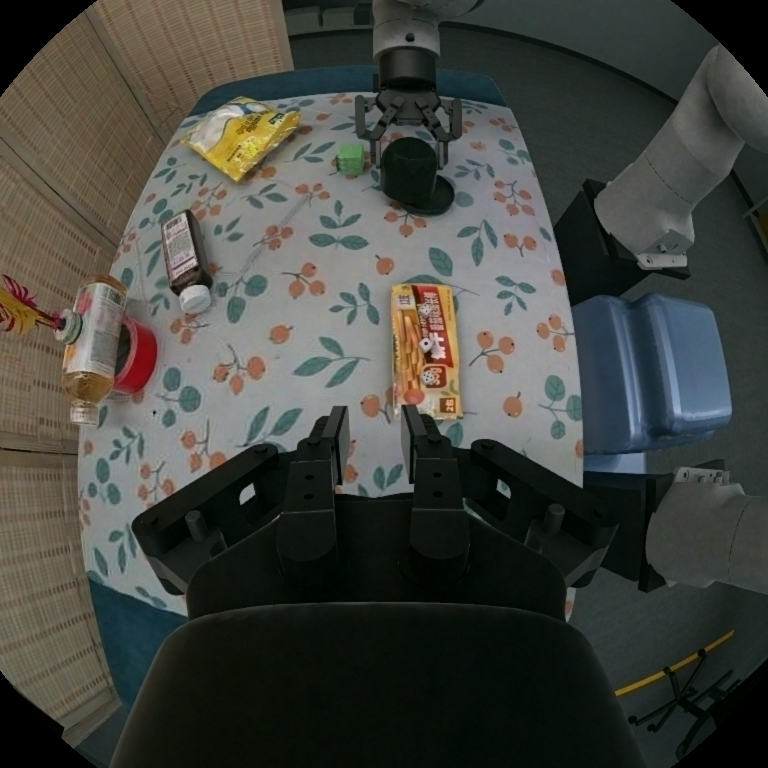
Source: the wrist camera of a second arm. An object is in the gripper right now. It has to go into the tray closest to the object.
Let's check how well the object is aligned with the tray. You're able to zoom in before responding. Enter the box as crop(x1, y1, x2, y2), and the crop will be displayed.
crop(310, 100, 460, 250)
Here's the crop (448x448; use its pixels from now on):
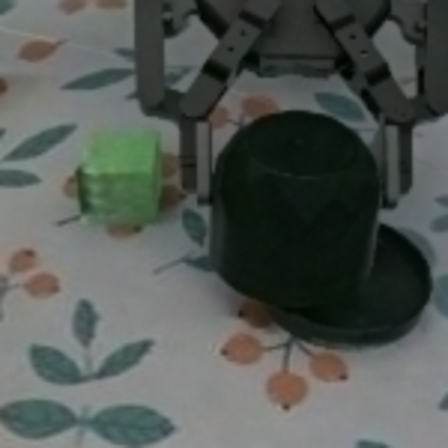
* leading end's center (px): [290, 248]
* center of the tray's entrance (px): [344, 269]
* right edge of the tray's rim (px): [428, 283]
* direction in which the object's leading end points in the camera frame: [-0.01, 0.16, 0.99]
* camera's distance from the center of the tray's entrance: 49.1 cm
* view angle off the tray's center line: 45°
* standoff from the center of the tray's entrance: 9.0 mm
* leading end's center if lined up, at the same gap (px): [347, 256]
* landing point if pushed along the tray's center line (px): [289, 261]
